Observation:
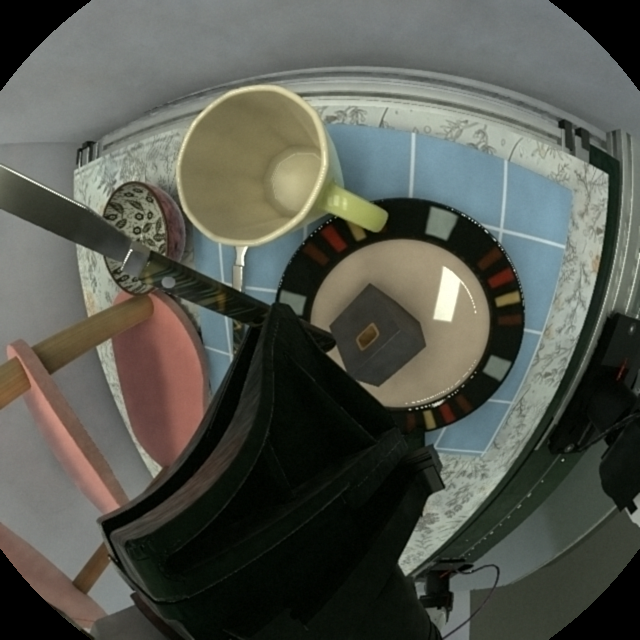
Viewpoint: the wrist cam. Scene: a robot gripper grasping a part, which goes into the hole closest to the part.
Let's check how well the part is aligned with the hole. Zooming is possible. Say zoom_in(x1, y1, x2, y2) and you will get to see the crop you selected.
zoom_in(310, 300, 410, 400)
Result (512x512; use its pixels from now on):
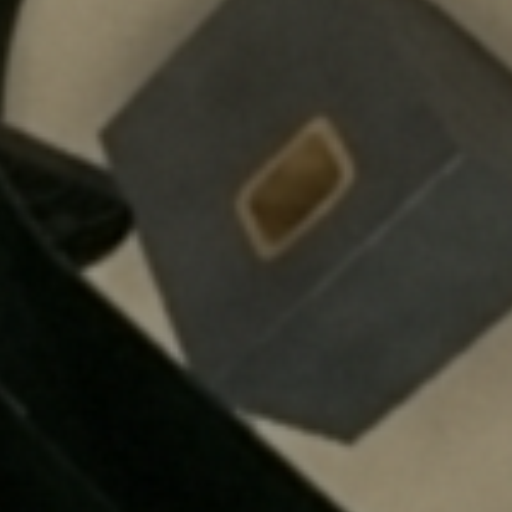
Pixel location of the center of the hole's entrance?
(293, 189)
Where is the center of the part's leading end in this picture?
(106, 229)
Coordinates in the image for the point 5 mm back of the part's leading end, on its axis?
(81, 219)
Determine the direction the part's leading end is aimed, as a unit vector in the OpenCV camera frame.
[0.62, 0.31, 0.72]
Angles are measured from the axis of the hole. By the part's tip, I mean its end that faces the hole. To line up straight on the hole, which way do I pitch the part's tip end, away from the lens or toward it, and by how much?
Toward the lens, 12°
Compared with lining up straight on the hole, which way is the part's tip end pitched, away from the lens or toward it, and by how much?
Away from the lens, 12°
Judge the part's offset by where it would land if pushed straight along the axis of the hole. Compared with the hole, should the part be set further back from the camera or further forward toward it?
Further forward
